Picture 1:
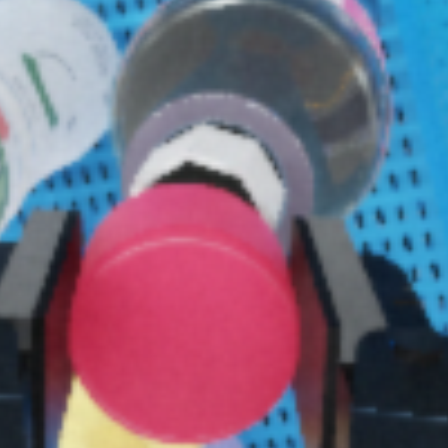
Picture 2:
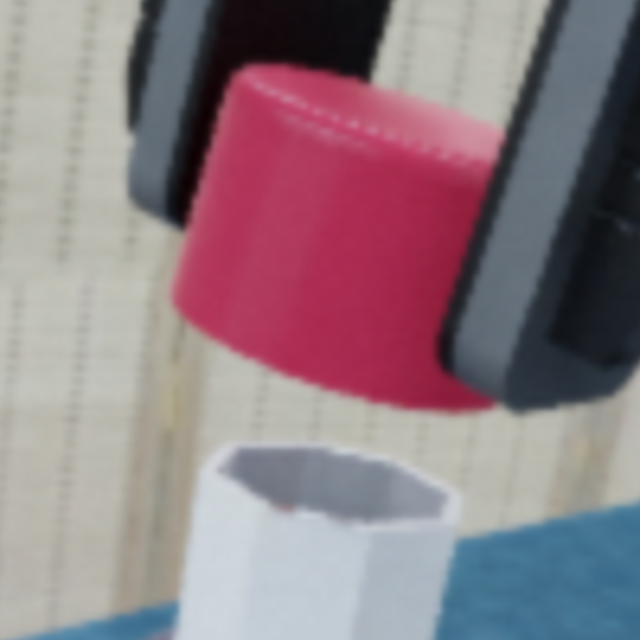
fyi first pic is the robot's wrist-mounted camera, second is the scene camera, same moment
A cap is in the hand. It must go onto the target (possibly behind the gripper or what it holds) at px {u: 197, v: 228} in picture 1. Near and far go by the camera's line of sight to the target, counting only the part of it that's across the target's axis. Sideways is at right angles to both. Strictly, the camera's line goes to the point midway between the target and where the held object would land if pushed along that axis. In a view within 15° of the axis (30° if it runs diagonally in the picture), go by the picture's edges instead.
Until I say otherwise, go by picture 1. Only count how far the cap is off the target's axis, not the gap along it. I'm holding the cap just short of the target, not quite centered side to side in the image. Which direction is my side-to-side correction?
Leftward.

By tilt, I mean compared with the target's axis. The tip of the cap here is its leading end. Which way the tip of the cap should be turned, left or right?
It should be turned to the right.

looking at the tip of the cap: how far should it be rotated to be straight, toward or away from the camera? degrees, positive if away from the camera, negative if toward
-4°

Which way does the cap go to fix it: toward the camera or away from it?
Toward the camera, 3 mm.
